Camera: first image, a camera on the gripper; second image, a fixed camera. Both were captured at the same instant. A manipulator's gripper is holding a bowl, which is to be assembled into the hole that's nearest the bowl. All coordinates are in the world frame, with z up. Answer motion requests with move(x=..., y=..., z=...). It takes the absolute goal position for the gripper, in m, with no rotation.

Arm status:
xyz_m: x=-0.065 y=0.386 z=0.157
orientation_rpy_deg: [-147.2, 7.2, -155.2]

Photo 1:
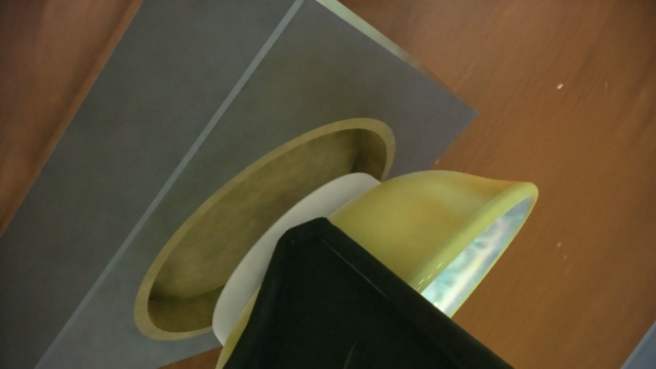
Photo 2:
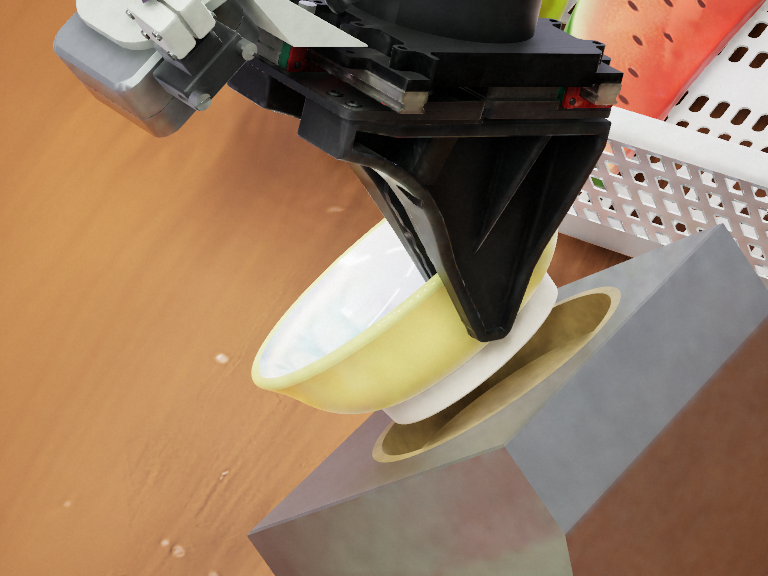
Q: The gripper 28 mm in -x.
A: move(x=-0.093, y=0.386, z=0.157)

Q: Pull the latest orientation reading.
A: [-147.2, 7.2, -155.2]
